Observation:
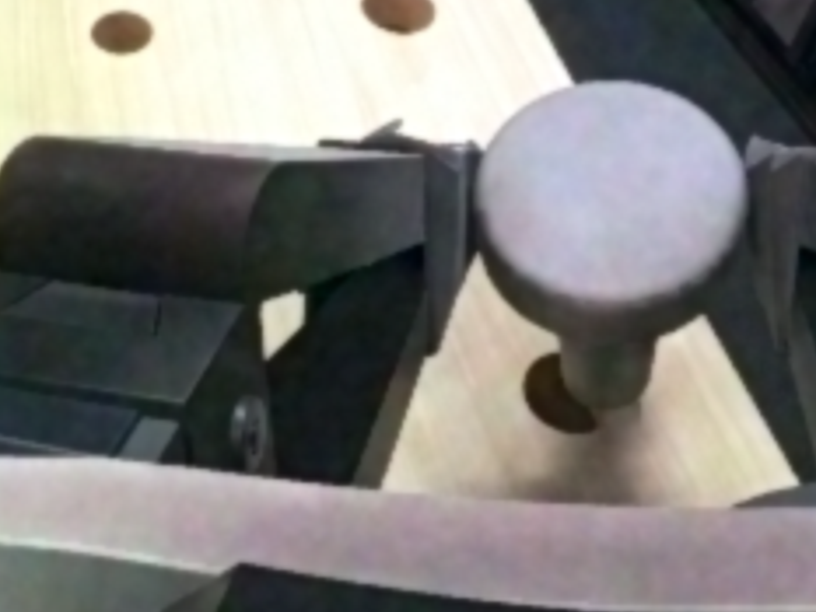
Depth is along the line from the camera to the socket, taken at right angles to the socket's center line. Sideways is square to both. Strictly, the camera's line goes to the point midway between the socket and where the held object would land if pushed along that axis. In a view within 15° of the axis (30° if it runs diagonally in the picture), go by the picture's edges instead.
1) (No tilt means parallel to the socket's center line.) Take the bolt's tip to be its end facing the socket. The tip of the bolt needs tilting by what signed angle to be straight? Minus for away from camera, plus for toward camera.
+13°
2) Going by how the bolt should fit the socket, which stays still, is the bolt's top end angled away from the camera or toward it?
The top end is angled 13 degrees toward the camera.
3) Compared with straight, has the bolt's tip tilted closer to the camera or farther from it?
Farther from the camera.
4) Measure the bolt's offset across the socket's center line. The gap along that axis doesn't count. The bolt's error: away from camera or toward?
Away from the camera.
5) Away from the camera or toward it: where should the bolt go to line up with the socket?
Toward it
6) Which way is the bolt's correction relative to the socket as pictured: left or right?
Left
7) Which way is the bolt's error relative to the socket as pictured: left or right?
Right
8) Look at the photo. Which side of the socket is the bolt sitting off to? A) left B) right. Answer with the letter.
B
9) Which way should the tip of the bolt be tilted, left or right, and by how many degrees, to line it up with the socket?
Left, 11 degrees
